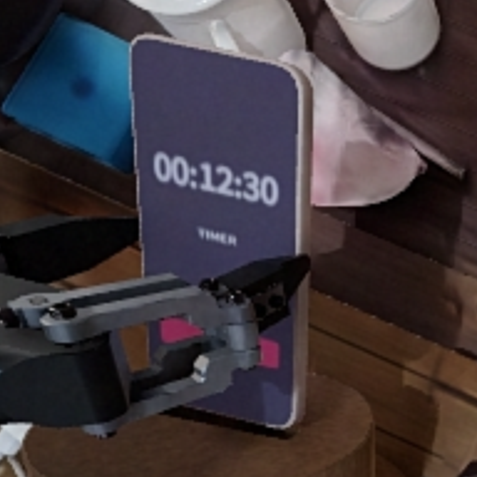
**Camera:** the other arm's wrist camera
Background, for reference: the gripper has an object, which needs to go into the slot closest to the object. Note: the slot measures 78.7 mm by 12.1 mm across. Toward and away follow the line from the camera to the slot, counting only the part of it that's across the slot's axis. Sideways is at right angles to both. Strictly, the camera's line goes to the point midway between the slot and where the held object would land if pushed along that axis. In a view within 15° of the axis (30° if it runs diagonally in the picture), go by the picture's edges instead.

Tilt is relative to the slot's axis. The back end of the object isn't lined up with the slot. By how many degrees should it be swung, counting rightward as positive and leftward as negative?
-4.4°
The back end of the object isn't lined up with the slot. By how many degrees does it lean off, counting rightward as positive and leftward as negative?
+4.4°
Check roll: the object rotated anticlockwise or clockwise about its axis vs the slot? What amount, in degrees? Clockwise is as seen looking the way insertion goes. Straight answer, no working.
Clockwise, 1.4°
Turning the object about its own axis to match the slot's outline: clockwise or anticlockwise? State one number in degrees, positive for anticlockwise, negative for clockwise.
1.4
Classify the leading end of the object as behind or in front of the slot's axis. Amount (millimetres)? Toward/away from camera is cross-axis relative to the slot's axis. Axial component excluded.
Hard to tell from this view: somewhere between 7.0 mm in front and 5.0 mm behind. I'd look again from closer, or from another side.
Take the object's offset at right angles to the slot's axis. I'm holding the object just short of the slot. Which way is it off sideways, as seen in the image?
Right.
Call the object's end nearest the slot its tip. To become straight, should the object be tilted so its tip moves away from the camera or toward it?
It should be tilted so its tip moves away from the camera.
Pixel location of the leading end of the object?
(228, 414)
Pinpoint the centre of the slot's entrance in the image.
(219, 419)
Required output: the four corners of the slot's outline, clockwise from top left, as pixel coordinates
(134, 408), (154, 399), (302, 429), (288, 440)
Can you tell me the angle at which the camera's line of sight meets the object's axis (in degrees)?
67.1°
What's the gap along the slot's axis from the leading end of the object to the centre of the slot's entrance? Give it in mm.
3.8 mm
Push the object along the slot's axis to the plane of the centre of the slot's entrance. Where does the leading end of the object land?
(229, 421)
